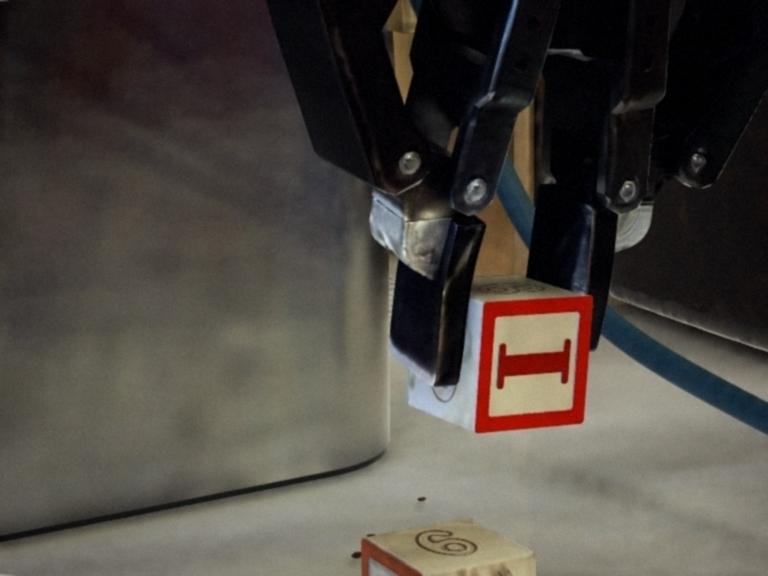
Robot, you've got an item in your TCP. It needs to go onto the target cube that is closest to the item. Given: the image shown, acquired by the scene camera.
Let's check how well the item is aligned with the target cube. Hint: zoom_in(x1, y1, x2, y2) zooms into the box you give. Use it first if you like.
zoom_in(290, 136, 730, 576)
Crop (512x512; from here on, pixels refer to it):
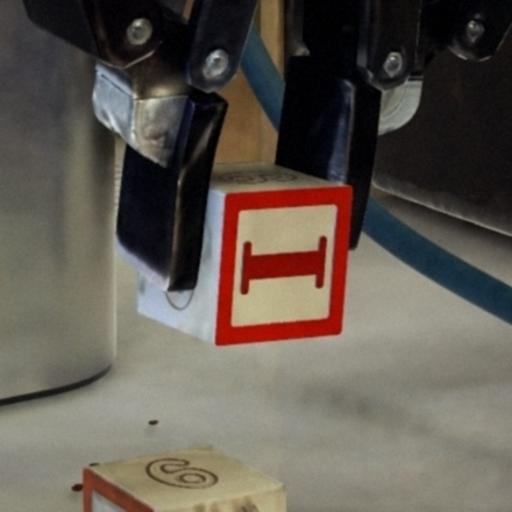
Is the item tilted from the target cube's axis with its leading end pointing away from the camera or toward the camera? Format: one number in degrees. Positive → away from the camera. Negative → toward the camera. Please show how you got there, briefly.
If it were straight, the item would be seen about 74° from end-on
It's seen about 78° from end-on
Its top leans 78 - 74 = 4° away from the camera, so its leading end points toward the camera
Answer: -4
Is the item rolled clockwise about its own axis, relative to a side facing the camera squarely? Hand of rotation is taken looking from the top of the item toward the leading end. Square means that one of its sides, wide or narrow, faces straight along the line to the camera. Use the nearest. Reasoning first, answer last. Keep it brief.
Across its leading end, its midline runs from (172, 329) to (299, 318)
Square to the camera, that would run from (162, 319) to (312, 328)
So it's rolled about 33° counterclockwise
Answer: no
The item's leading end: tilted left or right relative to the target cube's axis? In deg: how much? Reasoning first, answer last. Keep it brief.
Leading end at (237, 324)
20 mm back along its center line: (242, 224)
If it were straight, that would be at (237, 225)
The difference has a component of 5.0 px right
At about 5.13 px/mm, that's 5.0 / 5.13 = 1.0 mm
Its top leans asin(1.0 / 20) = 3° that way, so its leading end points left
Answer: left, 3°
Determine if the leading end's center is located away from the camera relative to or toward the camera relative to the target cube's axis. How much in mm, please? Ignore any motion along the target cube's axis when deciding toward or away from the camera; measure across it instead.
toward, 4.5 mm
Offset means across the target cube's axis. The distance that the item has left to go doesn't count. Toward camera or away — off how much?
4.5 mm toward the camera.
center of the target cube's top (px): (183, 475)
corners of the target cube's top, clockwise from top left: (81, 466), (210, 442), (288, 485), (154, 510)
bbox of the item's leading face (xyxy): [132, 302, 343, 346]
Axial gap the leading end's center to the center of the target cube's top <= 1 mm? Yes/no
no
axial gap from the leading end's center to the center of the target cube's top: 33.0 mm
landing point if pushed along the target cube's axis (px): (236, 483)
